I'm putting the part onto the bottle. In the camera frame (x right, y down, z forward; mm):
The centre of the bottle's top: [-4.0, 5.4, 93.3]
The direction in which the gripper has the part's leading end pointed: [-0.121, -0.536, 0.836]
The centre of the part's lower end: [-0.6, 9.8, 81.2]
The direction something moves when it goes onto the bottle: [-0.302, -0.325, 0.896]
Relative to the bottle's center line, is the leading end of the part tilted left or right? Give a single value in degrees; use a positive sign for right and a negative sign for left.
10.2
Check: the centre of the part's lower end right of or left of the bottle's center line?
left
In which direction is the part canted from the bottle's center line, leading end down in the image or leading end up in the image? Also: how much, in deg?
up, 12.6°
